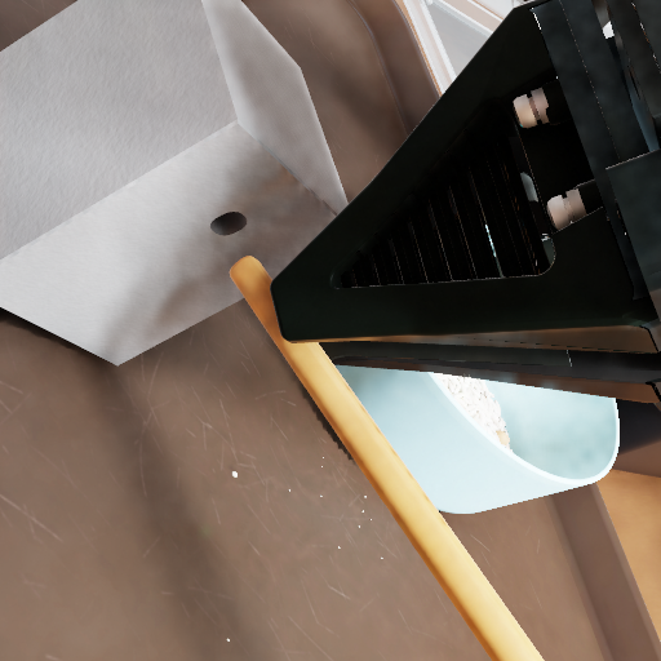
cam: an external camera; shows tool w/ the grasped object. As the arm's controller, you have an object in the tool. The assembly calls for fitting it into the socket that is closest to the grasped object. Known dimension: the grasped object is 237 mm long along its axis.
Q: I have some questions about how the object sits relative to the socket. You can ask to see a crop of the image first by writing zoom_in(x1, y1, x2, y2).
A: zoom_in(150, 170, 290, 310)
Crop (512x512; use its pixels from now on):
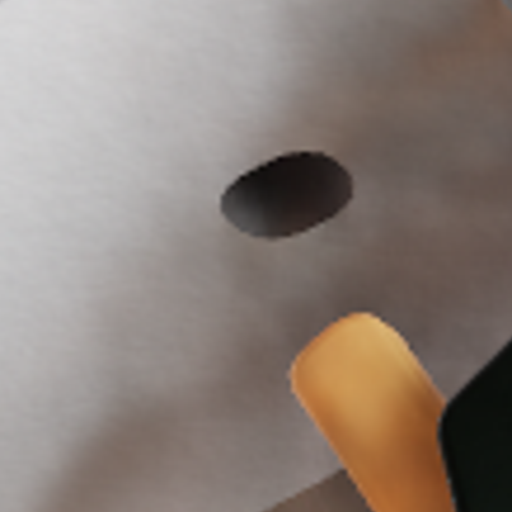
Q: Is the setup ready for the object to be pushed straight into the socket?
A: No. Swing the object's back end 16 deg to the left, pivoting on its leading end. Then slide it straight in.
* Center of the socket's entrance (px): (287, 196)
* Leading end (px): (337, 349)
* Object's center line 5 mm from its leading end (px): (377, 407)
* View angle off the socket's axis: 54 deg
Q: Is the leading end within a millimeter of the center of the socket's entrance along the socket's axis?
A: No
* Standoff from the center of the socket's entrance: 12.0 mm
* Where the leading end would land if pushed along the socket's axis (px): (293, 193)
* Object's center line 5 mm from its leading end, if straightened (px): (355, 417)
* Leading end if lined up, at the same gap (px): (331, 352)
